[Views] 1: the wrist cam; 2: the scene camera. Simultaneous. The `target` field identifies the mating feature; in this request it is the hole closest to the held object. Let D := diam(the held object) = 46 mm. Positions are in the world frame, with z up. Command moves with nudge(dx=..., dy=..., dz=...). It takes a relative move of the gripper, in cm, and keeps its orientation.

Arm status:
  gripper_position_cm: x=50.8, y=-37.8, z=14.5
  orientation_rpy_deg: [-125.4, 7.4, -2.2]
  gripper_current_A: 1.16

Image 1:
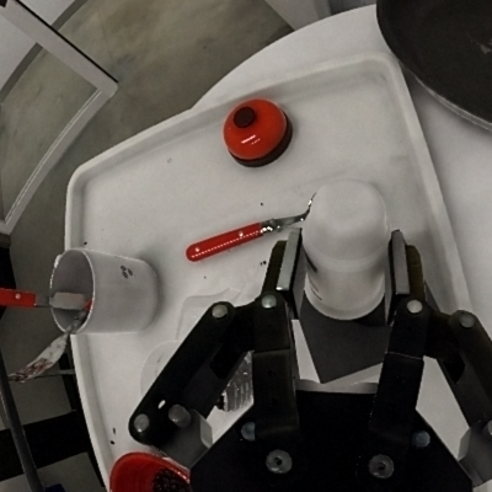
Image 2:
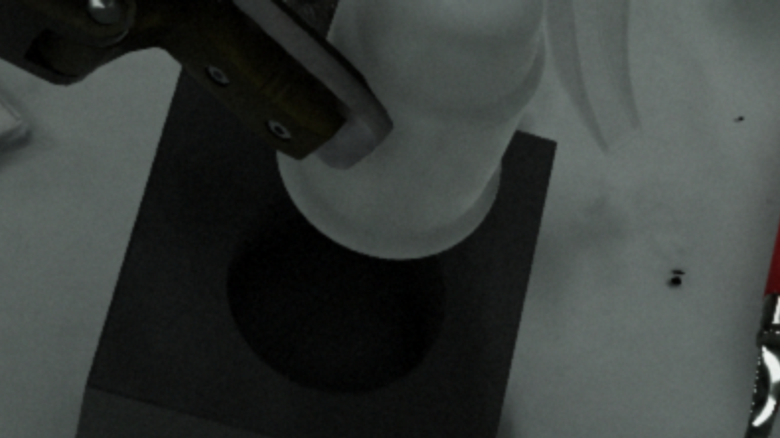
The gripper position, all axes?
x=50.8, y=-37.8, z=14.5
